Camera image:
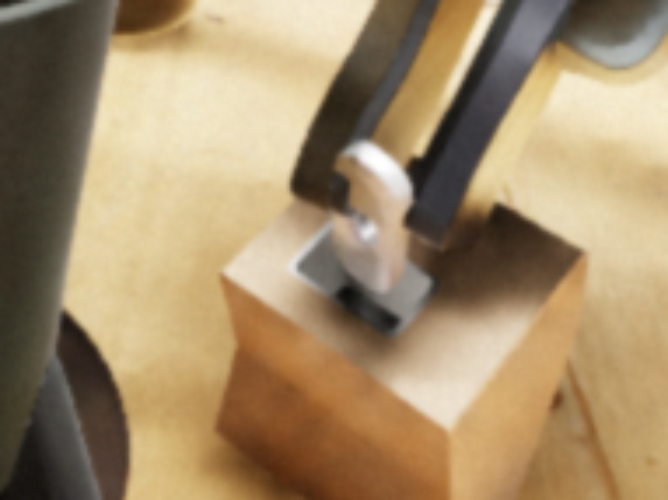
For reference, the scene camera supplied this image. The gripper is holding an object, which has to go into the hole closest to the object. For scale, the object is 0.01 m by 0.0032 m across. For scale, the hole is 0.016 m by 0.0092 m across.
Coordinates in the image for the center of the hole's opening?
[363, 275]
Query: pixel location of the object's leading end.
[366, 273]
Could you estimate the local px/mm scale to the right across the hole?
7.9
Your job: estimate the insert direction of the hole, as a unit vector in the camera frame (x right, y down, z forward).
[0.04, 0.73, 0.69]
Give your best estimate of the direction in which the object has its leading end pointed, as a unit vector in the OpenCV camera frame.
[-0.06, 0.69, 0.72]
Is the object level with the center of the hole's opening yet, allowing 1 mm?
yes
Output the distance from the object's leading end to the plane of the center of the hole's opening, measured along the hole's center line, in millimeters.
1 mm
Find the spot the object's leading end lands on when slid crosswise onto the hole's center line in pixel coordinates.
[362, 272]
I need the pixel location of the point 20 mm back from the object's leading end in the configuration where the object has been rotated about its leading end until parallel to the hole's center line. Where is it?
[355, 172]
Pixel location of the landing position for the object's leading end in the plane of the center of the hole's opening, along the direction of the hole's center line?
[366, 276]
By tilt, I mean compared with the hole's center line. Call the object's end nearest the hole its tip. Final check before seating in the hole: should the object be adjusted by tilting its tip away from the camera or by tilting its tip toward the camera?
It should be adjusted by tilting its tip 3° toward the camera.
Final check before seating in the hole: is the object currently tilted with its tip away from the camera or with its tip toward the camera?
It is tilted with its tip 3° away from the camera.
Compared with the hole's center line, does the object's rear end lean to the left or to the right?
right
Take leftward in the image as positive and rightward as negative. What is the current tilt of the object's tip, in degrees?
6°
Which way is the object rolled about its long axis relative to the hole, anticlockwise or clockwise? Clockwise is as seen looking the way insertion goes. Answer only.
clockwise
